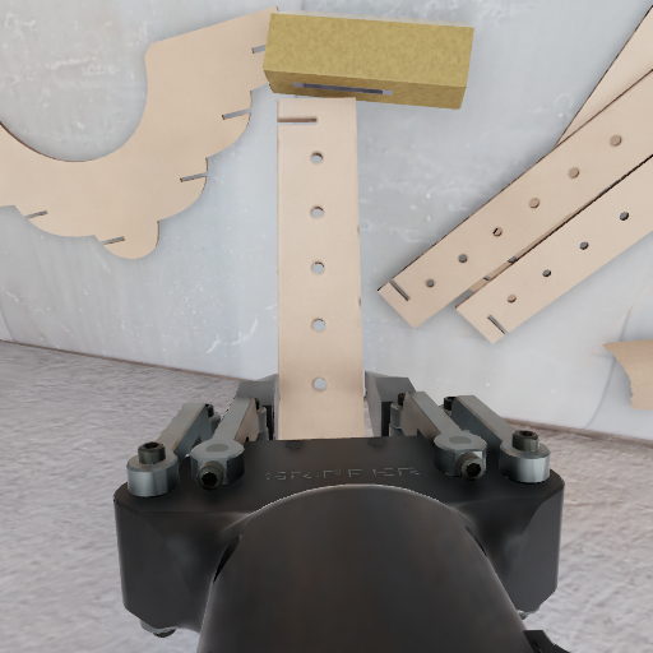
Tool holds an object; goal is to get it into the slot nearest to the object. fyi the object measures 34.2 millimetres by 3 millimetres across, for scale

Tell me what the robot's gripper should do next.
Swing the object's rear end 8.8 degrees left and 5.5 degrees farther from the camera, pivoting on its leading end. Turn it 5.9 degrees counterclockwise, as seen from its rear end. Shift the object 10.4 mm right and 4.7 mm closer to the camera. Then guide it straight in.
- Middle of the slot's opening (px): (342, 88)
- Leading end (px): (316, 100)
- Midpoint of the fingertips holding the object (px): (320, 379)
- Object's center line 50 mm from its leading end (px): (317, 210)
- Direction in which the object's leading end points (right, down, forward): [-0.02, -0.99, 0.15]
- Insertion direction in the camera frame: [0.14, -0.99, 0.06]
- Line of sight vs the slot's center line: 64.0 degrees
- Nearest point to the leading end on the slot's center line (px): (340, 99)
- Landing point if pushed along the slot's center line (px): (317, 89)
